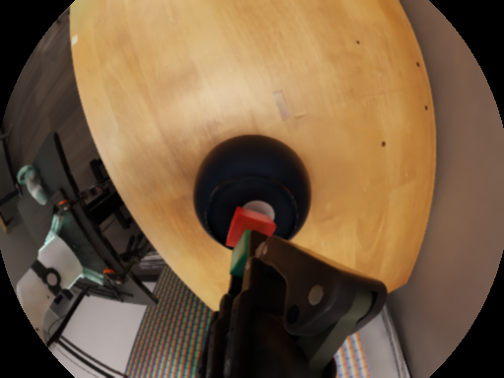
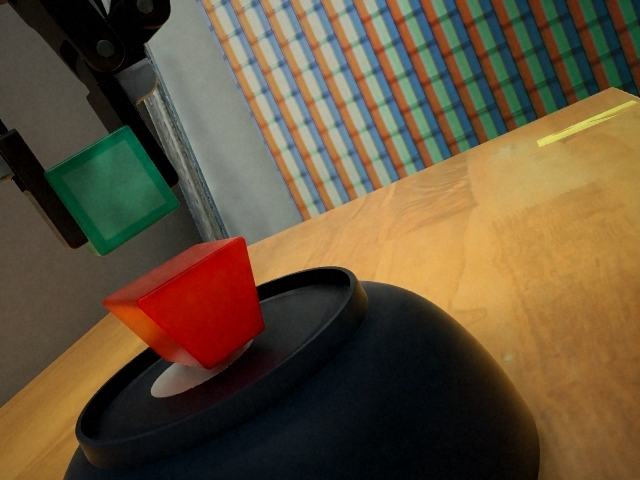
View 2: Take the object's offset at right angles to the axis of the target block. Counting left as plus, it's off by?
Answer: 3.7 mm
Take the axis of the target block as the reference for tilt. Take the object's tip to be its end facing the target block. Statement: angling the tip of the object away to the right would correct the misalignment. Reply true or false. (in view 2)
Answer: false
